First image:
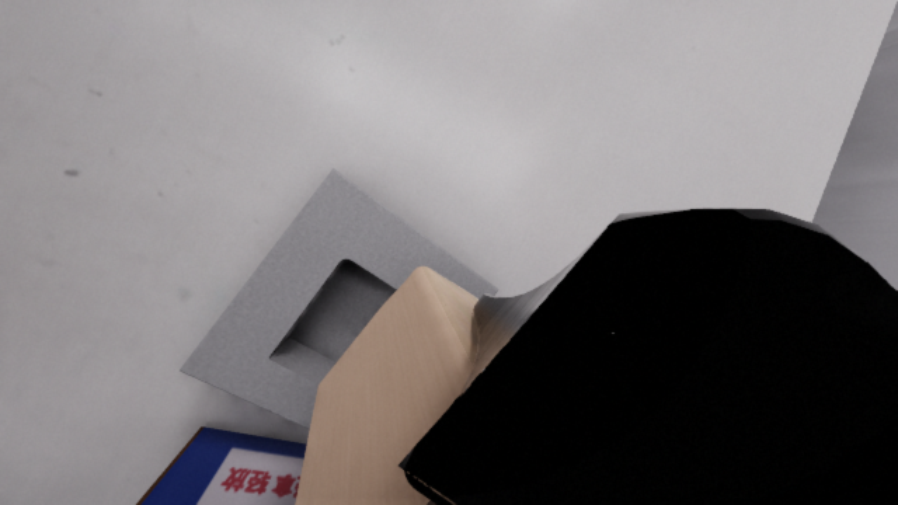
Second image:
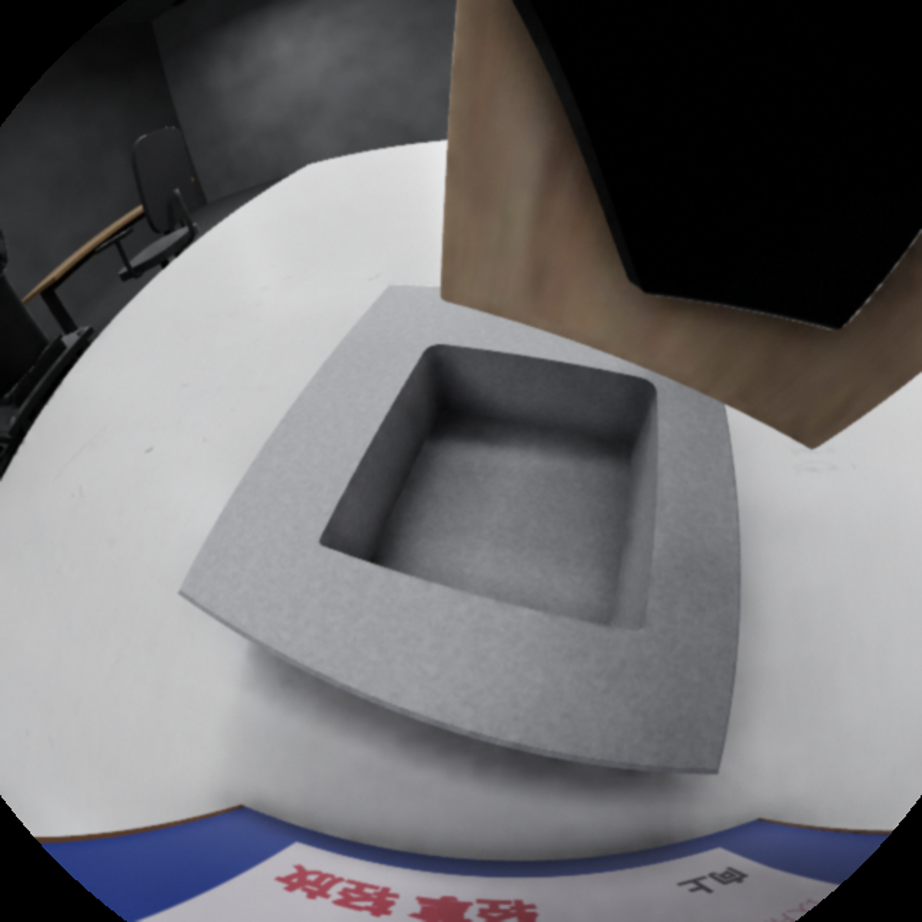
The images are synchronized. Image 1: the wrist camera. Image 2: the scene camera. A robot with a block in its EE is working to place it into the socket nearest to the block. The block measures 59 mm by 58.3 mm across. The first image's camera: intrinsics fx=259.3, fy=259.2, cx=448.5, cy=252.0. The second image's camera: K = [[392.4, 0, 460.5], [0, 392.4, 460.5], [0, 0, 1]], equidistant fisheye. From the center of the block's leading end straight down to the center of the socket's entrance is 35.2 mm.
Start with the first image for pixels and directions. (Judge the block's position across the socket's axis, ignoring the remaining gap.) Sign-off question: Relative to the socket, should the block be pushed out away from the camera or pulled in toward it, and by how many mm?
Out away from the camera, 5.0 mm
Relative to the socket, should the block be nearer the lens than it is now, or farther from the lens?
Farther
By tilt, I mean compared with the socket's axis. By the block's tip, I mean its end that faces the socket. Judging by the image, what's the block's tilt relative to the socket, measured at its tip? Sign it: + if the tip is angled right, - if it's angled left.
-4°
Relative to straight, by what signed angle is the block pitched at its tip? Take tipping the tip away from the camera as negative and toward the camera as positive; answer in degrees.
+15°
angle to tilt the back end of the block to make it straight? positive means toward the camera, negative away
+15°
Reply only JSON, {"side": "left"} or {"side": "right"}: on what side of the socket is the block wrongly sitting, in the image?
{"side": "right"}
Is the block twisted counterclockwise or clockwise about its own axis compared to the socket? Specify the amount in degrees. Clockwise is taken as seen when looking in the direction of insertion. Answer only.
1° clockwise
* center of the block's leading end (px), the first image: x=429, y=353
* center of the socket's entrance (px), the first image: x=360, y=337
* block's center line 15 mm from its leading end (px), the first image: x=439, y=383
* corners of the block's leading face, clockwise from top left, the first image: x=419, y=258, x=521, y=328, x=437, y=424, x=317, y=385
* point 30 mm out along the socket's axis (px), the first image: x=352, y=368
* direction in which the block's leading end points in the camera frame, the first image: [-0.30, -0.34, 0.89]
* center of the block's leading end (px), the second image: x=657, y=255
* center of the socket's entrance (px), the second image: x=513, y=450
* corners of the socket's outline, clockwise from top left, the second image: x=429, y=342, x=656, y=380, x=643, y=632, x=316, y=543
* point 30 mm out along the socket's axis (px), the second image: x=515, y=323
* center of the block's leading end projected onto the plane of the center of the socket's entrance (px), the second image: x=622, y=395
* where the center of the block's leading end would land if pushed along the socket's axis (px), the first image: x=419, y=322
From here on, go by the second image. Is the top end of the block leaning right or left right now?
Right
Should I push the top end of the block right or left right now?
Left
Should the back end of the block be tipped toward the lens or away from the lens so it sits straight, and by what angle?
Away from the lens, 9°
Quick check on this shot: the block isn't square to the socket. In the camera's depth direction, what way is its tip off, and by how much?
Away from the camera, 9°
